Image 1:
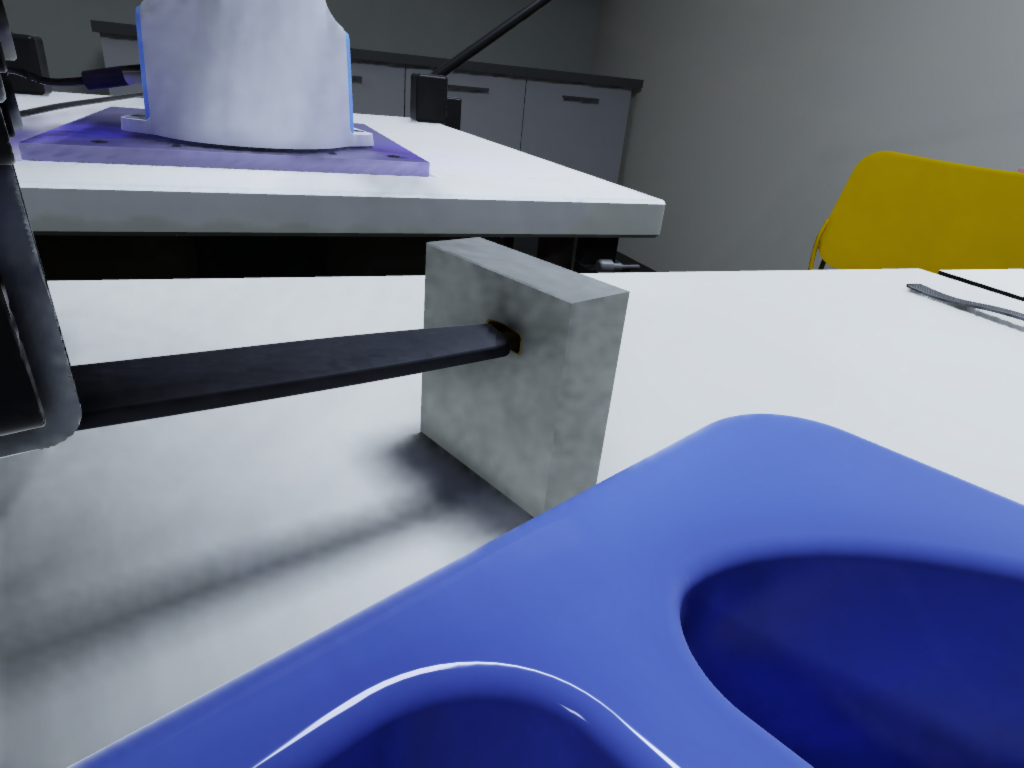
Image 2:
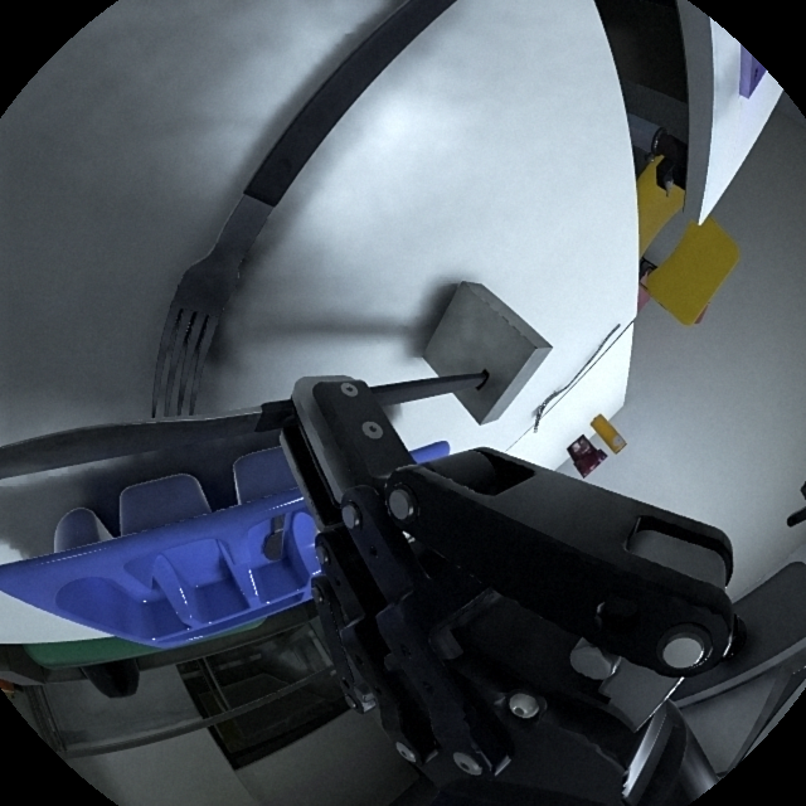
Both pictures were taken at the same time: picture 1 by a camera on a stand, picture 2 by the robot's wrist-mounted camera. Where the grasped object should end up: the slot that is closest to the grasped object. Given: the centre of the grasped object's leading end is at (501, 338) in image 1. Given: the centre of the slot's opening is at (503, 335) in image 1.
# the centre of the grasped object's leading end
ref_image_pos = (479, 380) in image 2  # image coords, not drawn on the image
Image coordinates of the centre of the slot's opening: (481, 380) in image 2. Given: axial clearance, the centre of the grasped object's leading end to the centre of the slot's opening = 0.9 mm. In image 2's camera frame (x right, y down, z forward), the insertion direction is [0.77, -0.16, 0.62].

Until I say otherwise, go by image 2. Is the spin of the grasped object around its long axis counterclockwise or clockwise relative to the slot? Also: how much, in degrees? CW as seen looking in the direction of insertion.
Clockwise, 14 deg

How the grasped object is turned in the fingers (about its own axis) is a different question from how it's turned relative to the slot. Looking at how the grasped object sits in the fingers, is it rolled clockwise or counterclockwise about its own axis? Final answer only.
Clockwise

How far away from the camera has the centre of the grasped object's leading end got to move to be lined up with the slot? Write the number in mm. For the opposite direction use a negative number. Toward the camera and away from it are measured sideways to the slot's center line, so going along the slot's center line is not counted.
-0.6

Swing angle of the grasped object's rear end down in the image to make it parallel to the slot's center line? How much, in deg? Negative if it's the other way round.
0

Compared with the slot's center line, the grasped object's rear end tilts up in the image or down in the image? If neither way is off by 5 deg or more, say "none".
none

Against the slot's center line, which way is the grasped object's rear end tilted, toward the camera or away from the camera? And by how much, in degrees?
Toward, 5 deg

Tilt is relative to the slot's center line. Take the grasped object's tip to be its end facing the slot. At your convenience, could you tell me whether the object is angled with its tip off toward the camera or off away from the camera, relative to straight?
Away
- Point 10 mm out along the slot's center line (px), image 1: (468, 343)
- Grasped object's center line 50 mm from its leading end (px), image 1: (281, 366)
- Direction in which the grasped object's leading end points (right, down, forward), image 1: [0.79, -0.15, 0.59]
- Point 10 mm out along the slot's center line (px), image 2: (469, 382)
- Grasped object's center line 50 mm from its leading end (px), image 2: (410, 392)
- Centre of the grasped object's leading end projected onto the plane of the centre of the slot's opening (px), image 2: (480, 380)
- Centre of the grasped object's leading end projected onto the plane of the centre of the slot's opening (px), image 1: (504, 337)
